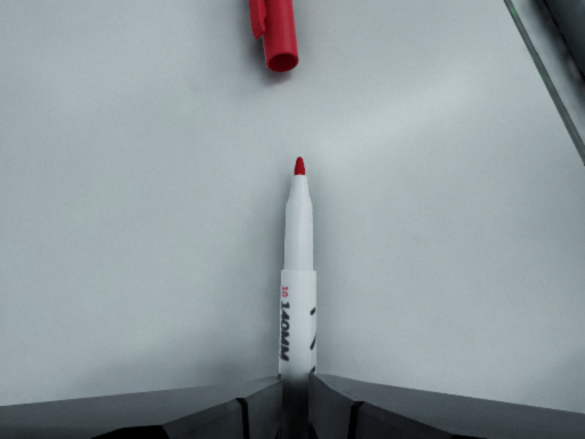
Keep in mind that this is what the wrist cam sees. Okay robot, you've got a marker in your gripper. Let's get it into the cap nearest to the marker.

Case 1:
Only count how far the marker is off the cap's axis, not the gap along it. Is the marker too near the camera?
Yes
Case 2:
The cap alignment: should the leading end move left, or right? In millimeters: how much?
2 mm left
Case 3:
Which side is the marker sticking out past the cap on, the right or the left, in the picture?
right
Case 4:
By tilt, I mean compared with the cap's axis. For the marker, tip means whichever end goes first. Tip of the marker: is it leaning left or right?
Right.
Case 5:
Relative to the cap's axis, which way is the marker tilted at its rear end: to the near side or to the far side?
near side
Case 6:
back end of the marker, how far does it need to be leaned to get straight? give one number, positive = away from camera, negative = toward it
+10°
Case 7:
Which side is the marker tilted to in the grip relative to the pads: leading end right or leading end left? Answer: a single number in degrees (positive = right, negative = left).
0
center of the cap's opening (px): (282, 63)
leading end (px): (299, 156)
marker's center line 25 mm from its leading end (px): (299, 235)
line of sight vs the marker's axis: 66 degrees
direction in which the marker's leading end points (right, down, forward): [0.01, -0.98, 0.18]
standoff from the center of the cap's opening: 32 mm
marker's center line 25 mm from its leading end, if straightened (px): (309, 235)
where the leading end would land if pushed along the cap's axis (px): (287, 57)
